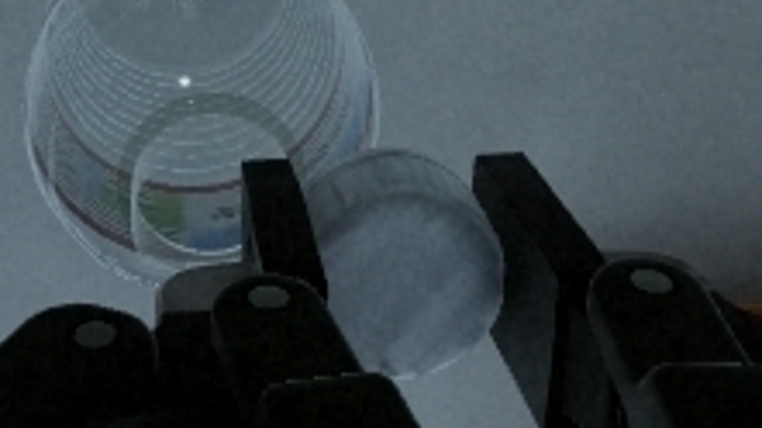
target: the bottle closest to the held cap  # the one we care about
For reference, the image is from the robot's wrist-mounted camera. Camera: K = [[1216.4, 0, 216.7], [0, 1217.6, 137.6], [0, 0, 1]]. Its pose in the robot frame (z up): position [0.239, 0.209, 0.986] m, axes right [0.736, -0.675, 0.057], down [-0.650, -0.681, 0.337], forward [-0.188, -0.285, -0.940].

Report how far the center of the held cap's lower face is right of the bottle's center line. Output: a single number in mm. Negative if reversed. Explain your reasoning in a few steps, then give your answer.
Leading end at [382, 241], bottle at [212, 188]
Gap along the axis ≈ 18.4 mm
Pushed straight on, it lands at [360, 191]
Its miss has a component of 141.1 px right
Scale that way ≈ 6.52 px/mm
Offset = 141.1 / 6.52 = 21.6 mm
So: +21.6
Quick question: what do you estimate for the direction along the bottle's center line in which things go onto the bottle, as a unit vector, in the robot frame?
[0.00, 0.00, -1.00]
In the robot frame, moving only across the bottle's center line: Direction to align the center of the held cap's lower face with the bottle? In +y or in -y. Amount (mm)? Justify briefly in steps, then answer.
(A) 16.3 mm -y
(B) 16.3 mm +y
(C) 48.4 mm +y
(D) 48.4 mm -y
Move right ≈ -21.6 mm, along [0.90, -0.44, 0.00]
Move away from the camera ≈ -7.5 mm, along [-0.44, -0.90, 0.00]
y: -21.6 × -0.44 + -7.5 × -0.9 = 16.3 mm
So: B
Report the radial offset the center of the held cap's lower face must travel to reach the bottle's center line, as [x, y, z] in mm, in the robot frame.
[-16.1, 16.3, 0.0]
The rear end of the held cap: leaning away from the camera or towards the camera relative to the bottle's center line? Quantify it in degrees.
1° away
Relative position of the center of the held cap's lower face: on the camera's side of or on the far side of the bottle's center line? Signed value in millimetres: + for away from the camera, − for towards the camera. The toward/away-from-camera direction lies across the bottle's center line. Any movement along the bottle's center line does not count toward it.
+7.5
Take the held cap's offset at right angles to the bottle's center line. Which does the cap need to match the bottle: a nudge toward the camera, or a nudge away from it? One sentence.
It needs a nudge toward the camera.
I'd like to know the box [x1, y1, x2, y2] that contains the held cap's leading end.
[282, 147, 481, 330]
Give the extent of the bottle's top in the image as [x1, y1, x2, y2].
[115, 96, 309, 275]
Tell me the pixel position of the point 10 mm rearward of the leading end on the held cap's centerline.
[396, 273]
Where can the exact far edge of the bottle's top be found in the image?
[239, 272]
